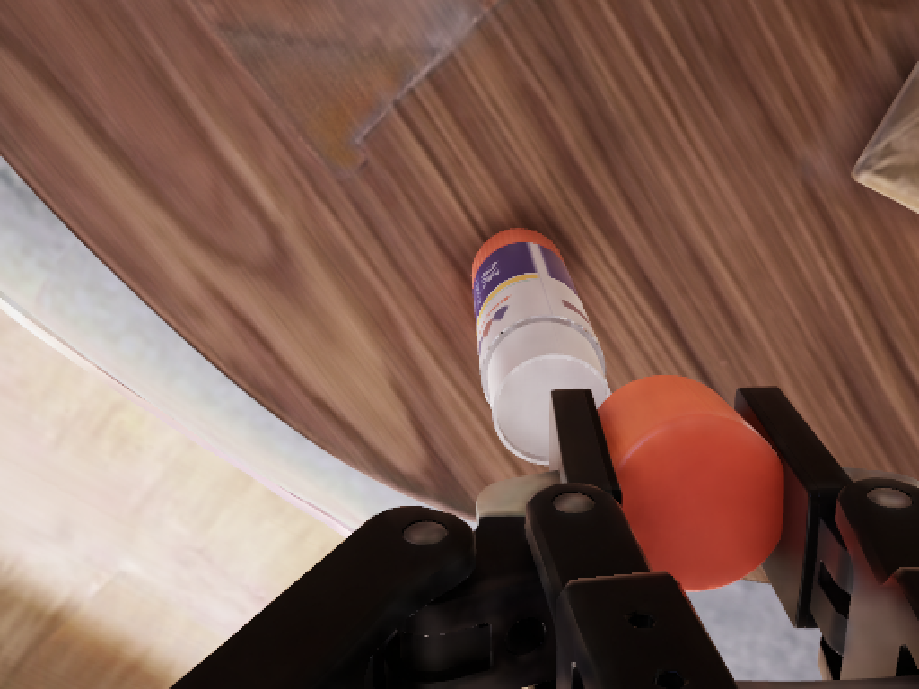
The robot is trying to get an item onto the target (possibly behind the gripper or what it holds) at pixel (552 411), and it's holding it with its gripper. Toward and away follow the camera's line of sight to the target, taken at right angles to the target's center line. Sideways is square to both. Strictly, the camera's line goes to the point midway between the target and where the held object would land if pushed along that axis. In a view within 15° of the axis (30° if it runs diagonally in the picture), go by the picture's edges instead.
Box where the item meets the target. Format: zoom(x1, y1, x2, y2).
zoom(330, 150, 820, 640)
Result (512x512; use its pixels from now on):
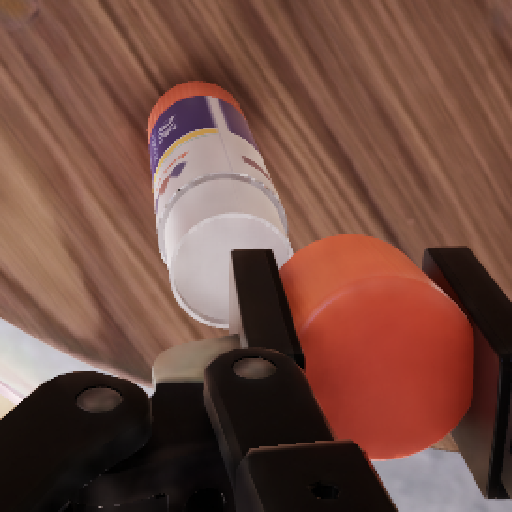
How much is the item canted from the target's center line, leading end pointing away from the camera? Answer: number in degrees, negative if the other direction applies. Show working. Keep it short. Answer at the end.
Leading end at (346, 316)
20 mm back along its center line: (375, 358)
If it were straight, that would be at (375, 379)
The difference has a component of 18.3 px closer to the camera
At about 6.18 px/mm, that's 18.3 / 6.18 = 3.0 mm
Its tail end leans asin(3.0 / 20) = 9° that way, so its leading end points farther from the camera
Answer: 9
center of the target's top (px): (232, 272)
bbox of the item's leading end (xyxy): [262, 233, 430, 395]
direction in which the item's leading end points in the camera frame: [-0.01, -0.19, 0.98]
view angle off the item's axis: 21°
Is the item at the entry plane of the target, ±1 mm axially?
no
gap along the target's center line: 29.8 mm
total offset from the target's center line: 15.9 mm
